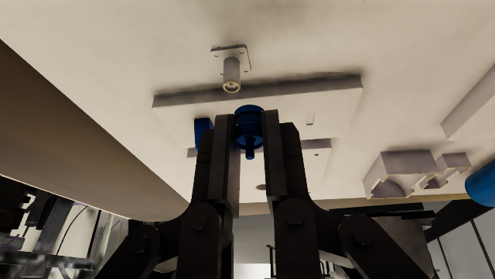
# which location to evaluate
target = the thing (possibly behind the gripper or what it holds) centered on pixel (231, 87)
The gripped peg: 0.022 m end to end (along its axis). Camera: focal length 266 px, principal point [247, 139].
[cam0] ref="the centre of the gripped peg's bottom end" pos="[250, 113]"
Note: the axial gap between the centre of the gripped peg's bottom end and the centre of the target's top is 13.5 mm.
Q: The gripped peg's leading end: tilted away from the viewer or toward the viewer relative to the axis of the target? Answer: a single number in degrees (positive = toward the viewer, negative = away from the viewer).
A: -1
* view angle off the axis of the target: 50°
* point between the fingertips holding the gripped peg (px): [250, 138]

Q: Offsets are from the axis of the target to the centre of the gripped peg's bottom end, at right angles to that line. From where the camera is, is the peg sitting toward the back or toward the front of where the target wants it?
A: back

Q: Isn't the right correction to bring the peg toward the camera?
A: Yes
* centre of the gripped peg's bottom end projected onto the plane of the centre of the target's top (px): [249, 89]
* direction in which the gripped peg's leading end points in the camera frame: [0.00, -0.87, 0.50]
